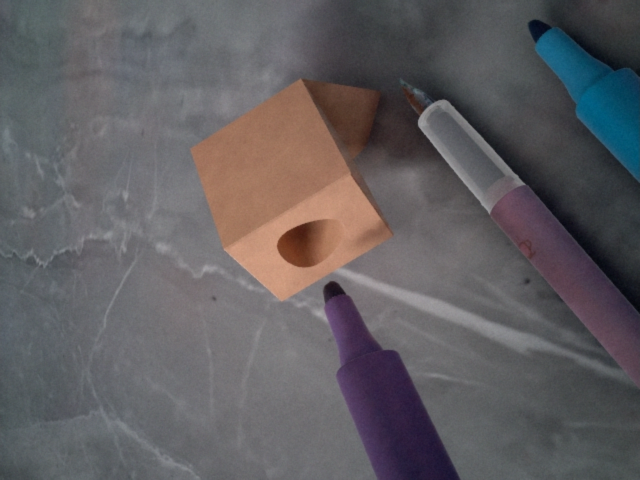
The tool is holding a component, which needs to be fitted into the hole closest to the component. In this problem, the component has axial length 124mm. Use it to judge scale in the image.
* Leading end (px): (329, 281)
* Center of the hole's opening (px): (311, 243)
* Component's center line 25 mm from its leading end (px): (366, 364)
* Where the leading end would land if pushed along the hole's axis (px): (317, 254)
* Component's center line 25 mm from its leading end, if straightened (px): (365, 364)

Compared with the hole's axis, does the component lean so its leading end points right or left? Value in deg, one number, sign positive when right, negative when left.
0

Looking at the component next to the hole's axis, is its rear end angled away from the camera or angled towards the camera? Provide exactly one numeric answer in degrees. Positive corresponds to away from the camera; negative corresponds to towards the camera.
0

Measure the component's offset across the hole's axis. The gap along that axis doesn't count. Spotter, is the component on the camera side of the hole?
No

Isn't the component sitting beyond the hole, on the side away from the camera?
Yes
